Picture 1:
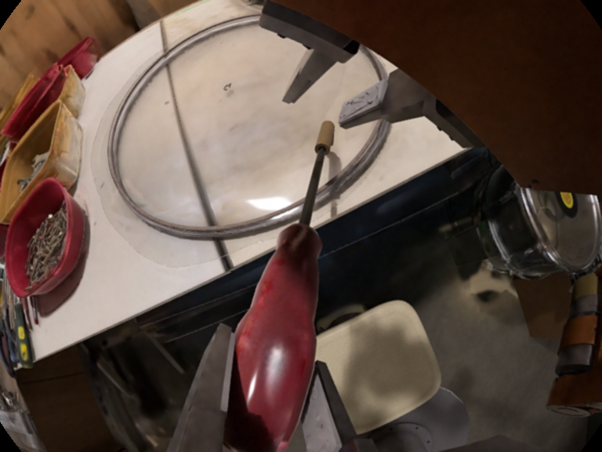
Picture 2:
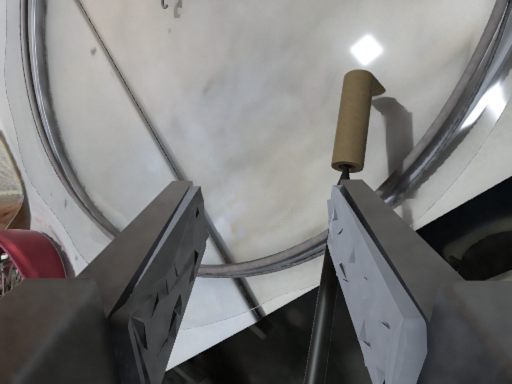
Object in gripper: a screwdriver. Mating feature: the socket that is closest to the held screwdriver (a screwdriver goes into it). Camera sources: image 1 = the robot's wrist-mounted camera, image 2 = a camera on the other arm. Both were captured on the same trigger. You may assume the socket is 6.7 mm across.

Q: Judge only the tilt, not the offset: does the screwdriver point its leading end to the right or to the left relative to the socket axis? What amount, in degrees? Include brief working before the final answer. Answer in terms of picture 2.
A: Leading end at (346, 168)
50 mm back along its center line: (326, 302)
If it were straight, that would be at (328, 303)
The difference has a component of 2.3 px to the left
At about 3.1 px/mm, that's 2.3 / 3.1 = 0.7 mm
Its back end leans asin(0.7 / 50) = 1° that way, so its leading end points to the right
Answer: 1 degree right

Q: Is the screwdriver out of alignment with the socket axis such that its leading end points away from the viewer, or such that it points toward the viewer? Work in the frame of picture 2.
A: Away
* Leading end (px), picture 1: (322, 148)
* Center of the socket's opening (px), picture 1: (322, 149)
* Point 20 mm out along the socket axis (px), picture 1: (318, 164)
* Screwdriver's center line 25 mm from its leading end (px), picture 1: (318, 164)
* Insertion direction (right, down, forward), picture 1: [0.20, -0.78, 0.60]
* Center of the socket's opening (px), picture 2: (347, 167)
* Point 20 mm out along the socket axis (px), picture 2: (340, 217)
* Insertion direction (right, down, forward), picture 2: [0.19, -0.95, 0.25]
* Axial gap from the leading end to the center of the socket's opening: 1.0 mm
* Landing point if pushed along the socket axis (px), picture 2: (346, 165)
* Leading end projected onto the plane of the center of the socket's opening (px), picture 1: (322, 148)

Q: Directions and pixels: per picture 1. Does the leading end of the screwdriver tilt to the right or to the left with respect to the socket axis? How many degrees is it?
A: 0 degrees
